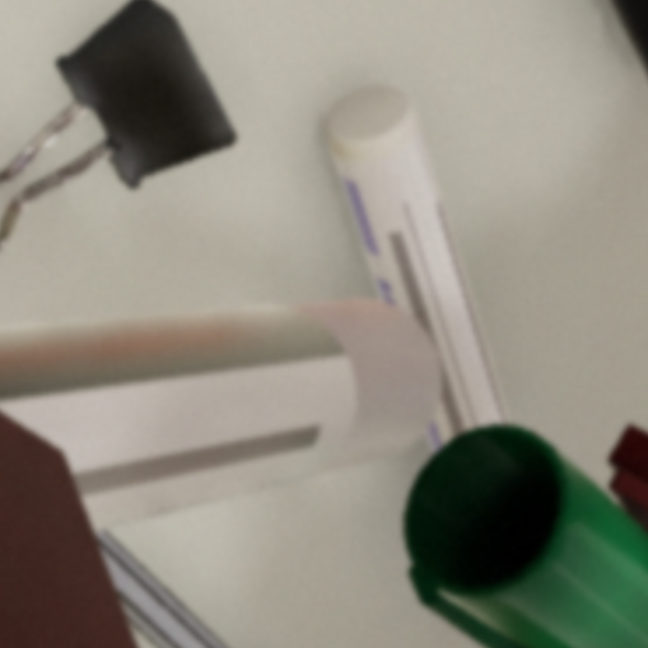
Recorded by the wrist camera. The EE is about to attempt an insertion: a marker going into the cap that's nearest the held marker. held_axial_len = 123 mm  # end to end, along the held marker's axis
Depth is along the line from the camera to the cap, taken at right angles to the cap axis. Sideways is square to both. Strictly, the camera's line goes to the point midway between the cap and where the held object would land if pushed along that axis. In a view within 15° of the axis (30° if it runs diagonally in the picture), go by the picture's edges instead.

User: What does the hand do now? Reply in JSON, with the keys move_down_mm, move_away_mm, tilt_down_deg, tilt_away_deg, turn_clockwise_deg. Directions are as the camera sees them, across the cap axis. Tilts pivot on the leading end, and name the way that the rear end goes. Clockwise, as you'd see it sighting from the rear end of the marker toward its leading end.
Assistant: {"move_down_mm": 2.6, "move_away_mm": -6.6, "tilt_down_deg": -13, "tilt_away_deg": 25, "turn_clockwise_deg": 0}
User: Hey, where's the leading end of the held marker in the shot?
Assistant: (368, 379)
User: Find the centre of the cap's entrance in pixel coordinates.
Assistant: (484, 509)
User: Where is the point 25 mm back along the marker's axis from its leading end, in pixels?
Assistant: (266, 396)
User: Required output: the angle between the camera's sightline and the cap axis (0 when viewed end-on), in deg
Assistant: 34
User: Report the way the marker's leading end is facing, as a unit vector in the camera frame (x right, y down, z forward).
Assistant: [0.31, -0.15, 0.94]
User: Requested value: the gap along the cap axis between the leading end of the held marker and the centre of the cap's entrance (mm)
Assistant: 15.8
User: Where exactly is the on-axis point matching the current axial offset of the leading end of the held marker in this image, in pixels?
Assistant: (399, 443)
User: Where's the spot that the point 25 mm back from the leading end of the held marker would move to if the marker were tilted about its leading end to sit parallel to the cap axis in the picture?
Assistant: (213, 255)
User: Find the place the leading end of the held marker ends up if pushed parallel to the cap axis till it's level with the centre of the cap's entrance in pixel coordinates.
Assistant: (453, 447)
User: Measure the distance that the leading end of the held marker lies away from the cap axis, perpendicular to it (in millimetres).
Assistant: 7.1
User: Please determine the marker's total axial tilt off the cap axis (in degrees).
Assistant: 28
